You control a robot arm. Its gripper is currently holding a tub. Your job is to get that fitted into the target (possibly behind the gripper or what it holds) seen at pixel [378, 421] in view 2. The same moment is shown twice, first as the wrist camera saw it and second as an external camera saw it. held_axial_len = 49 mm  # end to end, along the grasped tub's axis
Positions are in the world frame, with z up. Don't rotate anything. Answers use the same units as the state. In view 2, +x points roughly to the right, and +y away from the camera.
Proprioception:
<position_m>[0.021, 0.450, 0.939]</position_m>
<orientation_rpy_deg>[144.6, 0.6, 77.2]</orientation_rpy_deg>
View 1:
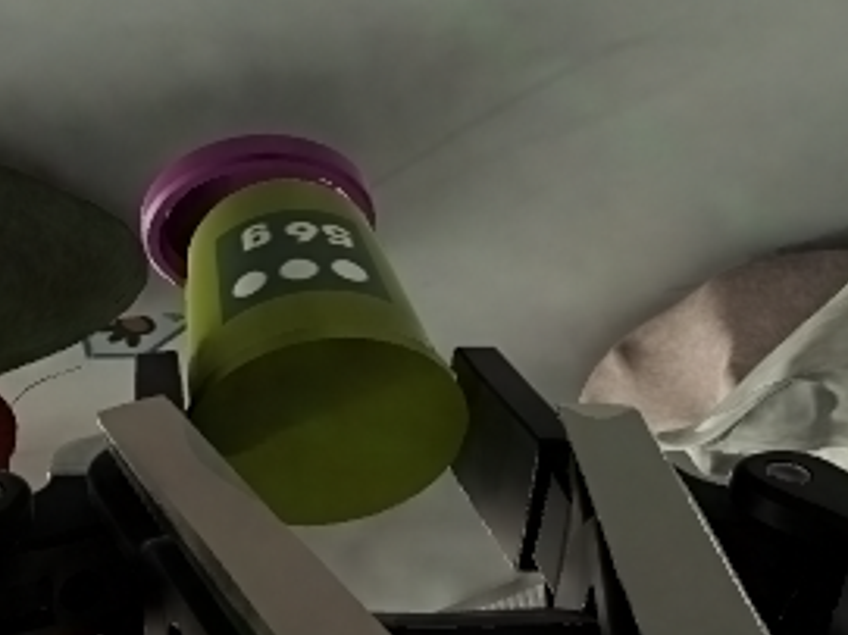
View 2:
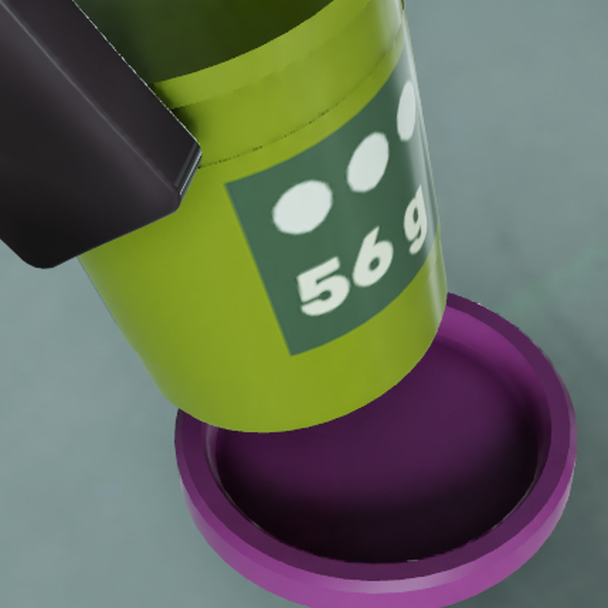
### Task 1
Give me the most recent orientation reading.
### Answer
[144.6, 0.6, 77.2]
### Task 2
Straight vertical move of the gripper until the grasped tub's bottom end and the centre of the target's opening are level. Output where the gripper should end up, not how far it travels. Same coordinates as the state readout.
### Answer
[0.021, 0.450, 0.927]
